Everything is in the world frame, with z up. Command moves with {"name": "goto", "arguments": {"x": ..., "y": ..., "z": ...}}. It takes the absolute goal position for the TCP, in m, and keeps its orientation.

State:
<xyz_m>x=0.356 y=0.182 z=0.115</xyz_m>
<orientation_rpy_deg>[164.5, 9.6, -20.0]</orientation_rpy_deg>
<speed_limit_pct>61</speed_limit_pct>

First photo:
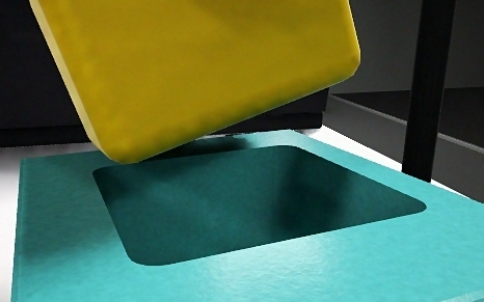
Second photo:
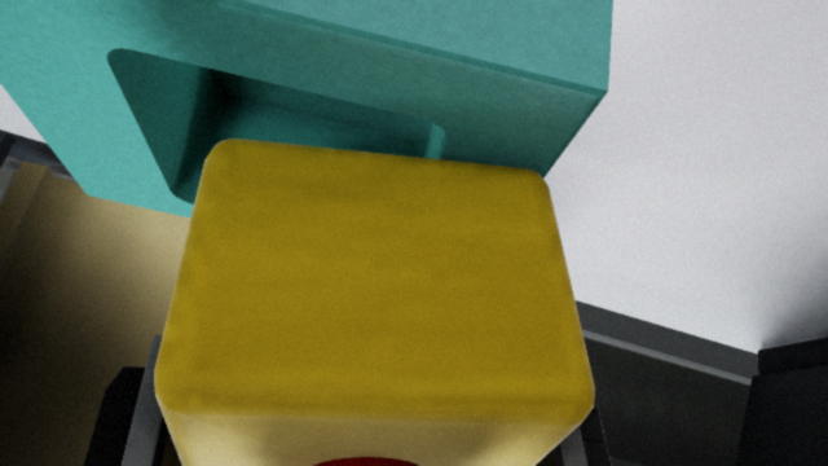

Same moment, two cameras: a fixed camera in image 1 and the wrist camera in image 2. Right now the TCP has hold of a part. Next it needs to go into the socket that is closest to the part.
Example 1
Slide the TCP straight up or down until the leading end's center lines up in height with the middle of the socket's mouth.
{"name": "goto", "arguments": {"x": 0.356, "y": 0.182, "z": 0.101}}

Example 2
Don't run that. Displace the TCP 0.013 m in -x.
{"name": "goto", "arguments": {"x": 0.343, "y": 0.182, "z": 0.115}}
